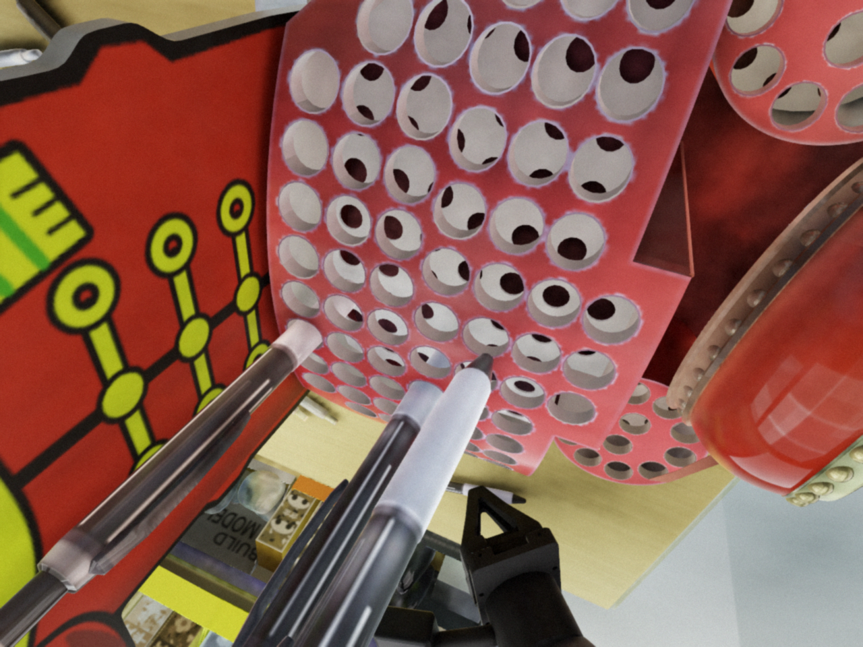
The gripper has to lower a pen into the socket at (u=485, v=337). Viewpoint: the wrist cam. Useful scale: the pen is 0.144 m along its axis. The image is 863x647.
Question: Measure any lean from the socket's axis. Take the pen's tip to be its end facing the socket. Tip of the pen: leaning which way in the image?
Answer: Right

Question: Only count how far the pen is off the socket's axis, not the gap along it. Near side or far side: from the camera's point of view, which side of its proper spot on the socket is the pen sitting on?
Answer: Far side

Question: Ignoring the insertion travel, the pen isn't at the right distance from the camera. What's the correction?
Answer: Bring it closer to the camera.

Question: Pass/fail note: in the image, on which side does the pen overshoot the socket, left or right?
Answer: Right

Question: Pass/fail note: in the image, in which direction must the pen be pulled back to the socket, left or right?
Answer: Left

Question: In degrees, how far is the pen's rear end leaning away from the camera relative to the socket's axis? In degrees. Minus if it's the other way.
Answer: -2

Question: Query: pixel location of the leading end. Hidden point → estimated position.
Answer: (487,356)

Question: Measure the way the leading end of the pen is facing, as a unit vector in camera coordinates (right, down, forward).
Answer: [0.38, -0.50, 0.78]

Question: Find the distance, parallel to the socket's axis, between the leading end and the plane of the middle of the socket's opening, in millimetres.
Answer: 2.2 mm

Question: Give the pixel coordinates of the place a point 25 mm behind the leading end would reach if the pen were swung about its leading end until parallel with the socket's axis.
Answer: (460,419)

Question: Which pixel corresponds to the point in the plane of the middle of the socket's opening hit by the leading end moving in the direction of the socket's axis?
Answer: (489,352)
